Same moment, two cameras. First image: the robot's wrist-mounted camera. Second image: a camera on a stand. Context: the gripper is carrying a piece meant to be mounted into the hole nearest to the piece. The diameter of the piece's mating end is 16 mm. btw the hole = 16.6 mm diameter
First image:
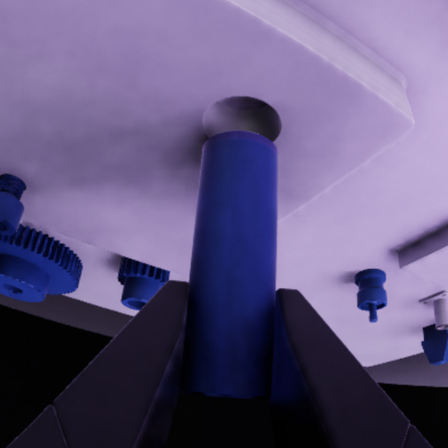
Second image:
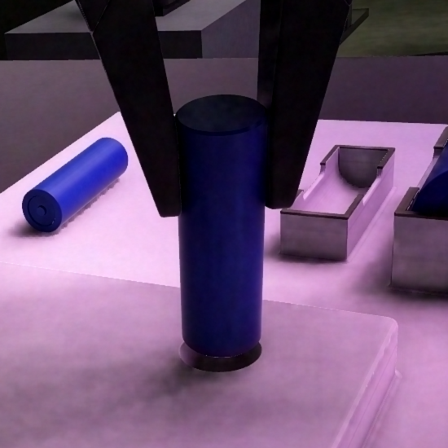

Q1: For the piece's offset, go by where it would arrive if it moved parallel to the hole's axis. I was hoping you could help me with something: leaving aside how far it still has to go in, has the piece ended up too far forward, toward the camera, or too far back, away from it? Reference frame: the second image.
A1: forward

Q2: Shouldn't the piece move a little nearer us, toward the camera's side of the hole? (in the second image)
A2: No

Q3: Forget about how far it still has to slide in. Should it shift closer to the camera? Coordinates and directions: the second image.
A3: No

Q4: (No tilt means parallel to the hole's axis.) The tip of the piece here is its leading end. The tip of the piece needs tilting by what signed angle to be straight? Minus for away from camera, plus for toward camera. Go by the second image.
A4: +8°

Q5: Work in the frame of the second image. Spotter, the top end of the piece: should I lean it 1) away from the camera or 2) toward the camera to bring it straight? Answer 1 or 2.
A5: 1

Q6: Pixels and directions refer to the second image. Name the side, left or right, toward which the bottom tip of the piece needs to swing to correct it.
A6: right

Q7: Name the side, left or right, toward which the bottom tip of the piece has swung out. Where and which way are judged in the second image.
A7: left

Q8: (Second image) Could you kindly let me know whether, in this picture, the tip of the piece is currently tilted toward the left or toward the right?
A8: The tip is tilted toward the left.
